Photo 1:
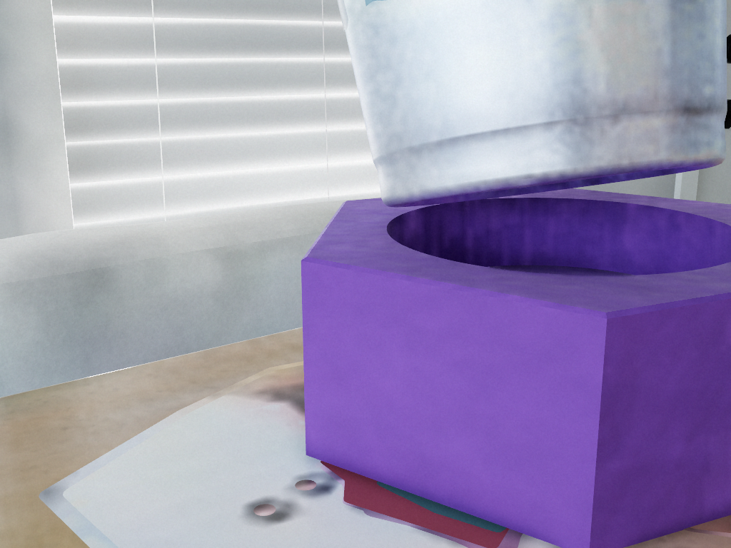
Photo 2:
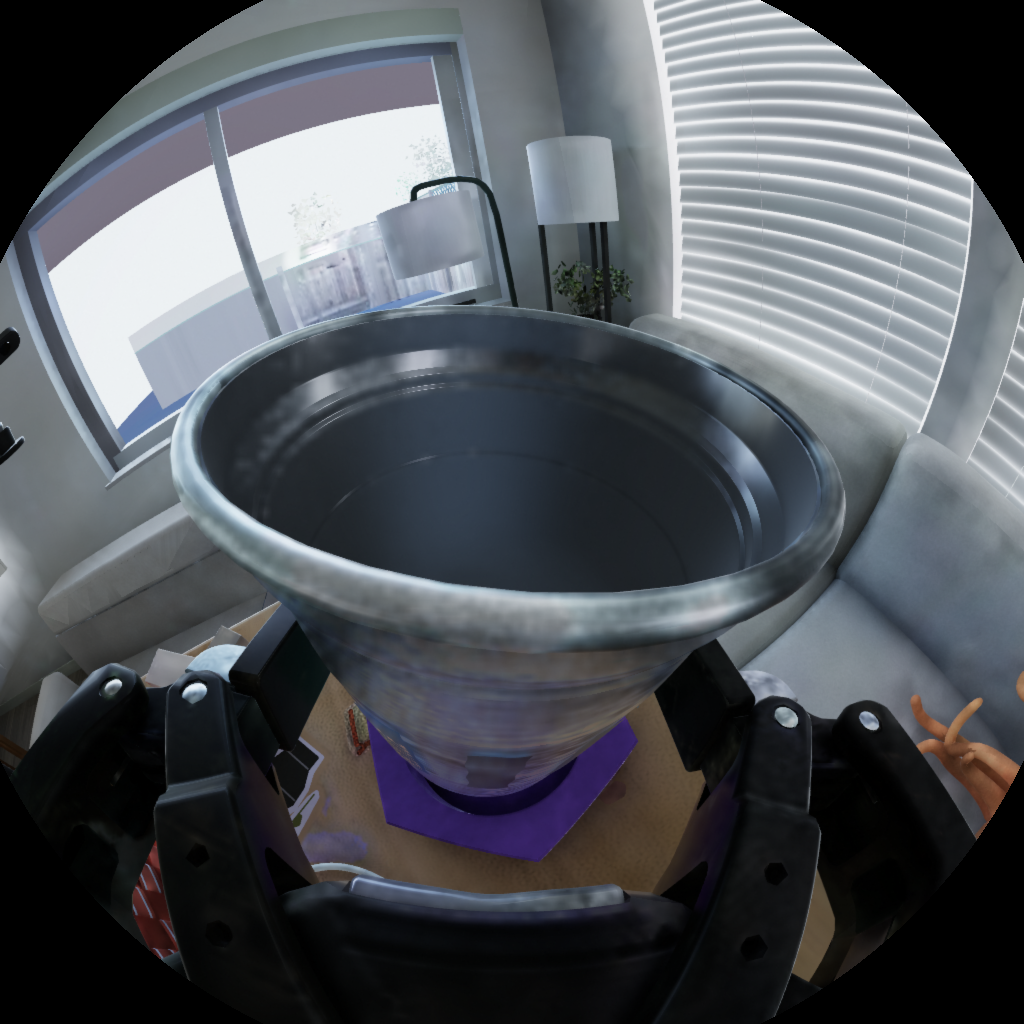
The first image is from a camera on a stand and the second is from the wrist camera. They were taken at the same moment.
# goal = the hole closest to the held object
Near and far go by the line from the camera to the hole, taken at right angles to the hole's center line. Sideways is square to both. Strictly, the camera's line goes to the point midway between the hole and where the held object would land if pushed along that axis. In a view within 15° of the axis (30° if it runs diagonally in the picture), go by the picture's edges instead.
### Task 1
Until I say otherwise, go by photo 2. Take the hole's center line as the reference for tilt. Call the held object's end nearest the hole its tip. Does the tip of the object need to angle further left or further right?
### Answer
Further right
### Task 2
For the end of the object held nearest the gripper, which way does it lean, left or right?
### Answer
right
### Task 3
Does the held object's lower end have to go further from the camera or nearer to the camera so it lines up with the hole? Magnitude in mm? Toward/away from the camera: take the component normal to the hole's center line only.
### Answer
Nearer, 3 mm
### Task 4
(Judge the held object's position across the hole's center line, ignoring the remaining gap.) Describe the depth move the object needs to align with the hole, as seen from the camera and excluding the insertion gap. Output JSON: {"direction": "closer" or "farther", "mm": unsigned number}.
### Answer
{"direction": "closer", "mm": 3}
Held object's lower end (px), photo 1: (547, 187)
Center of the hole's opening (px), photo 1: (561, 228)
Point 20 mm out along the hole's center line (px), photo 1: (566, 130)
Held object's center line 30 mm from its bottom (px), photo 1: (530, 38)
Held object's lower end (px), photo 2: (483, 710)
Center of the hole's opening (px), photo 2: (488, 725)
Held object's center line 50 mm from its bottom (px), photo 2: (489, 637)
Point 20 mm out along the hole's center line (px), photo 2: (476, 709)
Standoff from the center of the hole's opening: 9 mm
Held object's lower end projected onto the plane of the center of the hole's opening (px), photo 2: (487, 717)
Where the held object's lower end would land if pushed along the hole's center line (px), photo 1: (545, 229)
